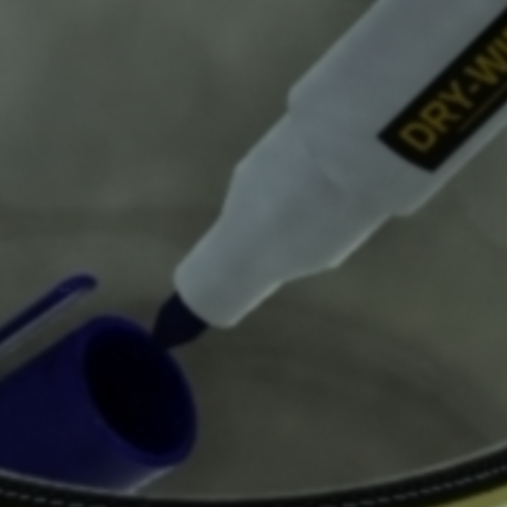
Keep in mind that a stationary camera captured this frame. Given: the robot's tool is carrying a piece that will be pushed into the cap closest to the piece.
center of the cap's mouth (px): (137, 389)
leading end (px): (155, 344)
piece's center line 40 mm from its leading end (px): (442, 61)
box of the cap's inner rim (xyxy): [84, 326, 189, 454]
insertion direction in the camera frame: [-0.76, 0.46, 0.45]
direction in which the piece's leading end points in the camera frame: [-0.67, 0.61, 0.42]
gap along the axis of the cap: 5 mm
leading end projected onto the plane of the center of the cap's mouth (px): (121, 366)
